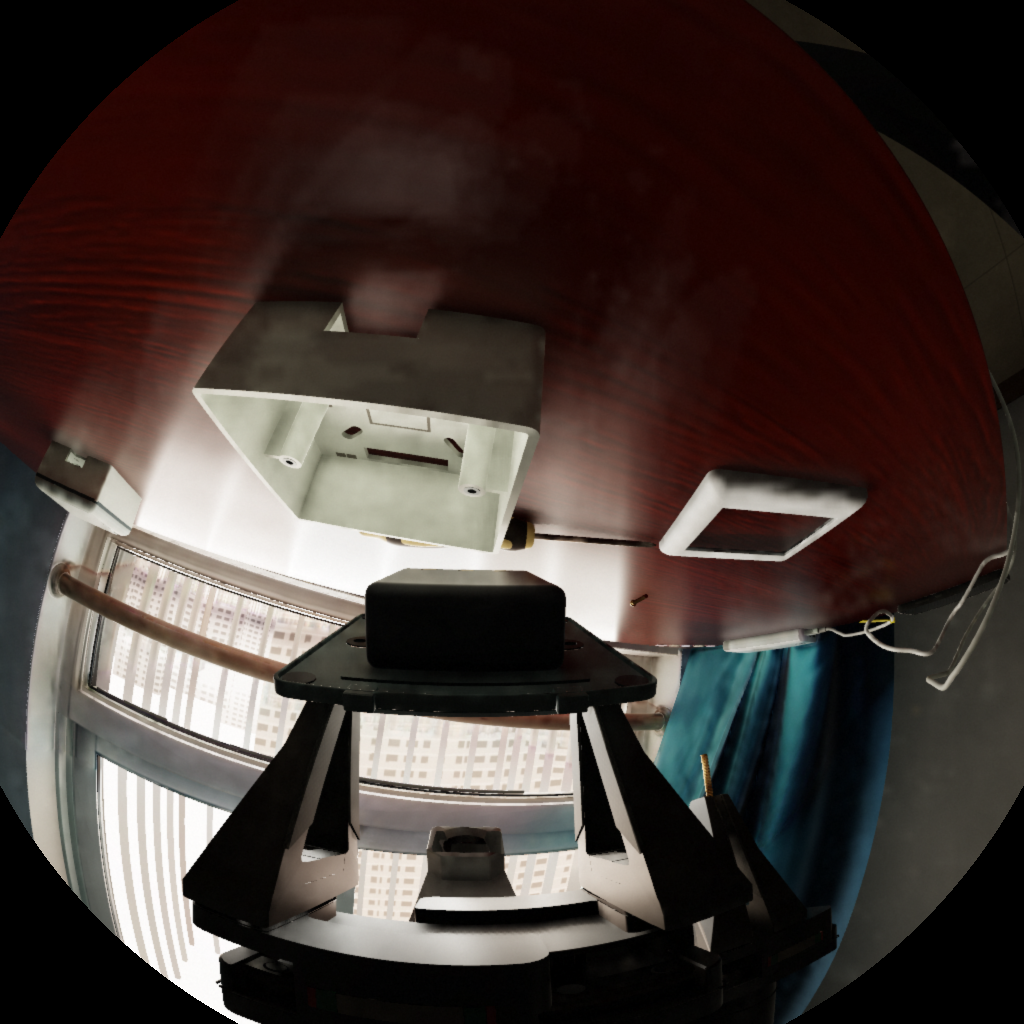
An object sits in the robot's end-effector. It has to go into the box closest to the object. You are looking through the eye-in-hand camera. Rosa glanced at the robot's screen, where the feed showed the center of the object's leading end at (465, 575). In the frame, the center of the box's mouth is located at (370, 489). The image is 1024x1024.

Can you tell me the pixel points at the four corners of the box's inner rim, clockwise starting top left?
(197, 392), (530, 433), (493, 552), (298, 518)

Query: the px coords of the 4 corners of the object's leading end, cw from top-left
(364, 582), (401, 567), (529, 569), (566, 585)

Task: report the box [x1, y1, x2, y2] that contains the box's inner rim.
[197, 392, 530, 552]

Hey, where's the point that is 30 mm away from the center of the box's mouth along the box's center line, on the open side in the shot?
(346, 584)

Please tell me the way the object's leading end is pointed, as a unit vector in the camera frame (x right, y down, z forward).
[0.02, -1.00, 0.07]

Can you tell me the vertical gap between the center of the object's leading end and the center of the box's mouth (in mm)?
21.2

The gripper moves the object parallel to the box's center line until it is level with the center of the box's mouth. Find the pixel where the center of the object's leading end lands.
(476, 507)

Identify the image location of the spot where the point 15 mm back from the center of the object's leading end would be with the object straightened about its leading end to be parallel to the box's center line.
(457, 627)

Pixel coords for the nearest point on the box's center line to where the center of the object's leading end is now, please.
(353, 555)

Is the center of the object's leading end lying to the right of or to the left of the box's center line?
Right

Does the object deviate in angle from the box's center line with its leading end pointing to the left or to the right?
Left

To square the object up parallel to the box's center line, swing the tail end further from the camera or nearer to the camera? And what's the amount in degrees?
17° nearer

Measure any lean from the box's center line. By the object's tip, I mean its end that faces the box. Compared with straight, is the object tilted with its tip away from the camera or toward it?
It's tilted with its tip toward the camera.

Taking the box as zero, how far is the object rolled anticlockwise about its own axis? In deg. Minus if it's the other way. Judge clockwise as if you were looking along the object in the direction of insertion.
0
